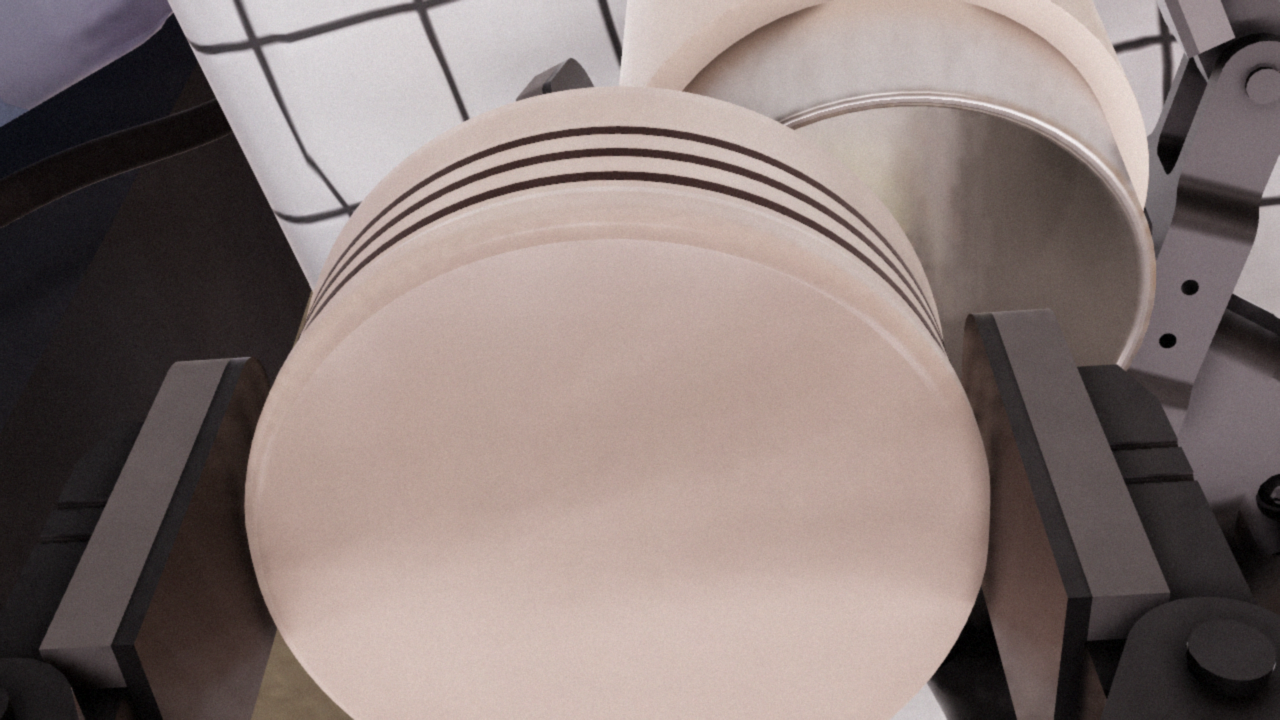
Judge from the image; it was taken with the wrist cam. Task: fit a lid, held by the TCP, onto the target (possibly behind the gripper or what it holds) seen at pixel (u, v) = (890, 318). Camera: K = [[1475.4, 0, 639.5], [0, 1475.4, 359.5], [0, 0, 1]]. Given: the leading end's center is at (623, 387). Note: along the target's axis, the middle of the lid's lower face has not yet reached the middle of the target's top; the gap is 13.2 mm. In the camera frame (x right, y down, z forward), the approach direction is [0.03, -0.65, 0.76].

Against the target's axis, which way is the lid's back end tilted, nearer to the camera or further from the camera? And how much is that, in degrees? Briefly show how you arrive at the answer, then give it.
If it were straight, the lid would be seen about 41° from end-on
It's seen about 32° from end-on
Its back end leans 41 - 32 = 9° nearer to the camera, so its leading end points further from the camera
Final answer: nearer, 9°
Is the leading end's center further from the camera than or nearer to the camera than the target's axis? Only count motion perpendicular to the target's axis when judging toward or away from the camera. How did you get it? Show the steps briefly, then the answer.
Leading end at (623, 387), target at (890, 318)
Gap along the axis ≈ 13.2 mm
Pushed straight on, it lands at (628, 306)
Its miss has a component of 25.3 px nearer to the camera
Scale that way ≈ 7.35 px/mm
Offset = 25.3 / 7.35 = 3.4 mm
Final answer: nearer
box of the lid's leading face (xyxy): [306, 86, 940, 630]
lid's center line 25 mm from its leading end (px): (618, 541)
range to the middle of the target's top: 16.0 cm
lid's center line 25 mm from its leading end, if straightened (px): (611, 578)
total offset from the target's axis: 28.0 mm
